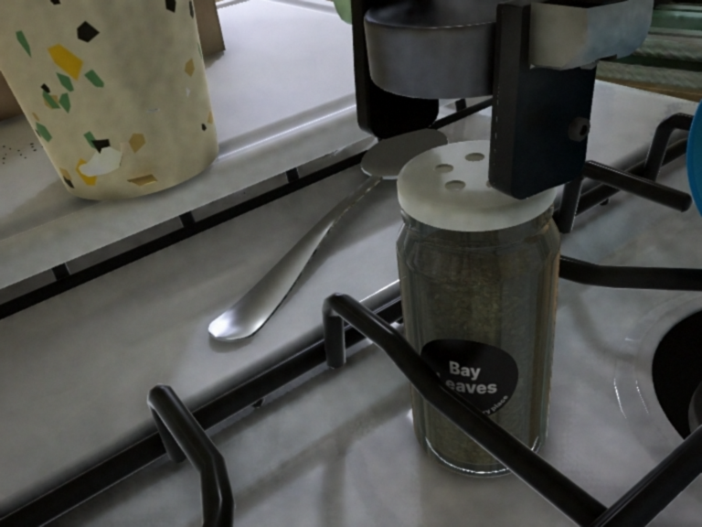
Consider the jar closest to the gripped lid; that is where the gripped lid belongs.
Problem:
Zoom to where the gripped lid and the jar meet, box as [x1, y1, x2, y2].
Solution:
[280, 0, 630, 350]
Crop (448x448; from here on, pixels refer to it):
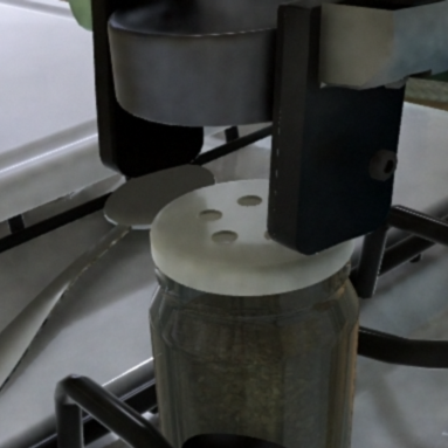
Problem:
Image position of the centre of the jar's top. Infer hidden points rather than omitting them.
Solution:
(250, 219)
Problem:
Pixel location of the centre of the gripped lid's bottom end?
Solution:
(240, 84)
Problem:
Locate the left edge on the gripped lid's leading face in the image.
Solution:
(117, 95)
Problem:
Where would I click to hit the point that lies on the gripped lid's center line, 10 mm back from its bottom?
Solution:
(237, 25)
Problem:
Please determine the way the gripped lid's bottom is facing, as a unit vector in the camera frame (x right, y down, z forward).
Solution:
[0.14, 0.83, 0.54]
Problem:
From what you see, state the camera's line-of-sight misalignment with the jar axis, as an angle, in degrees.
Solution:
63°
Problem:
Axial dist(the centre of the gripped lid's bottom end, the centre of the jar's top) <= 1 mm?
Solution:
No
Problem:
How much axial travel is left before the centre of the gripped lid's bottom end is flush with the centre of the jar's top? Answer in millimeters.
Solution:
27.2 mm
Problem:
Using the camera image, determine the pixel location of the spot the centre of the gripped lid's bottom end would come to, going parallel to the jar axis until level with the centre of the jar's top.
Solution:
(243, 223)
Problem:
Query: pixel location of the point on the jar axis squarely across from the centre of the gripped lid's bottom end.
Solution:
(247, 80)
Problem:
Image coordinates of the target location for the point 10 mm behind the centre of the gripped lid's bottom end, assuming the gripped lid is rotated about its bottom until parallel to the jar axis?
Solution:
(238, 25)
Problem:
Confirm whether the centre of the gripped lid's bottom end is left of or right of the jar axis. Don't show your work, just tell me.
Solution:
Left
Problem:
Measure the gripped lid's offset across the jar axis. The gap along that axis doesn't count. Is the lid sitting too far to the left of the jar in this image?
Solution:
Yes
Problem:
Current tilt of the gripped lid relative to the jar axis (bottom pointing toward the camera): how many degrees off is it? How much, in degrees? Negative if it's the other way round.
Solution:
1
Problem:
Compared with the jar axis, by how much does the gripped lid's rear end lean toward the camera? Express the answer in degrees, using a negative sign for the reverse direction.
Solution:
-1
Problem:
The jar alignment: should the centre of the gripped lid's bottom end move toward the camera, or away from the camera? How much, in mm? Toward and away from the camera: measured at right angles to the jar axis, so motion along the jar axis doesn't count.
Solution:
Away, 1.9 mm
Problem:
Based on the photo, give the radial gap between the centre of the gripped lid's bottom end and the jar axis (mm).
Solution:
2.3 mm
